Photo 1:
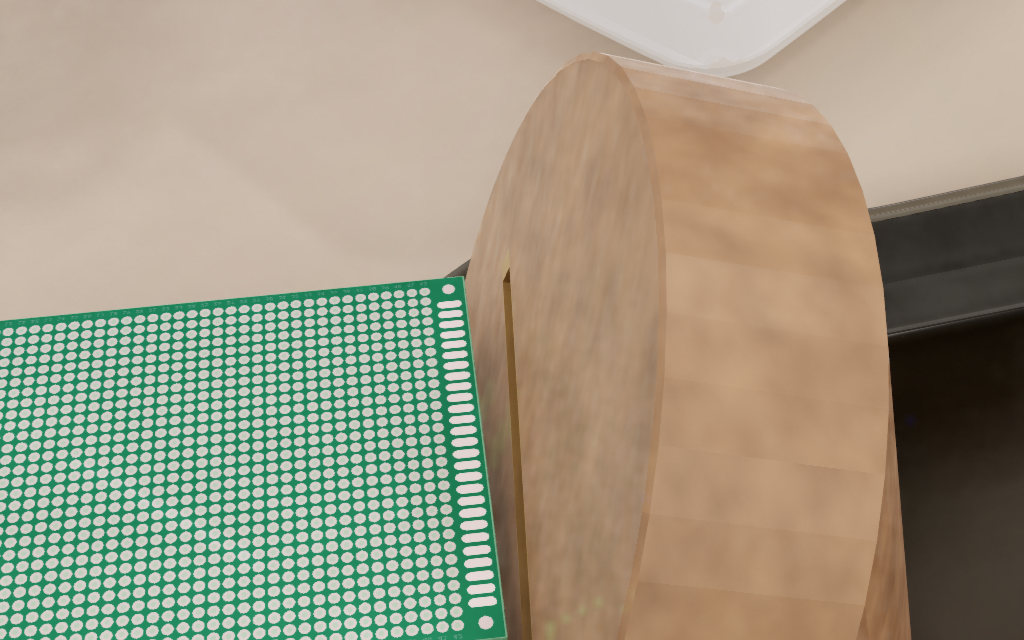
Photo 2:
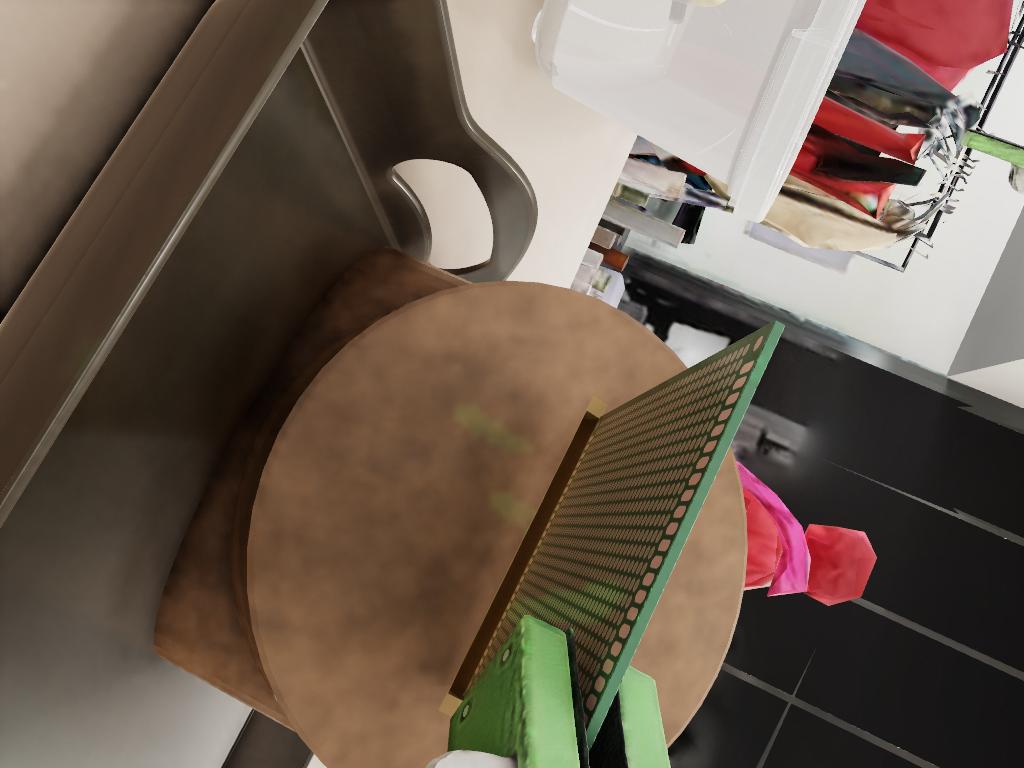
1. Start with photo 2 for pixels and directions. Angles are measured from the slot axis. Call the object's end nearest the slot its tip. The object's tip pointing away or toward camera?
away
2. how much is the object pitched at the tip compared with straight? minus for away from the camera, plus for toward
-18°
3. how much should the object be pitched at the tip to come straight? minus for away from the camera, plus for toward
+18°
